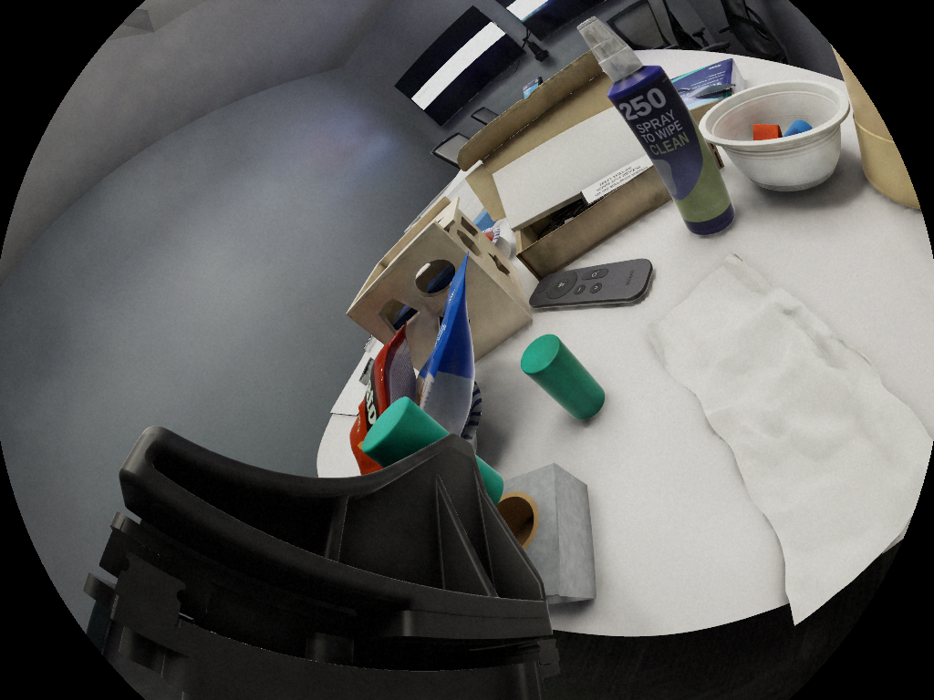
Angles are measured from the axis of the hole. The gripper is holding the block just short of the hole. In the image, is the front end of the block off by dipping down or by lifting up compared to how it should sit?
down

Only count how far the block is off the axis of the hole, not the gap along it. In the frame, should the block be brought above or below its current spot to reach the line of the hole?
Below

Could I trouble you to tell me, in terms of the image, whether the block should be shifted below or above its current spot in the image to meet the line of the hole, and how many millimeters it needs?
Below, 7.1 mm

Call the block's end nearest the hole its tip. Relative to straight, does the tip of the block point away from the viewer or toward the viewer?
toward

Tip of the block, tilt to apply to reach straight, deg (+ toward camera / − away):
-7°
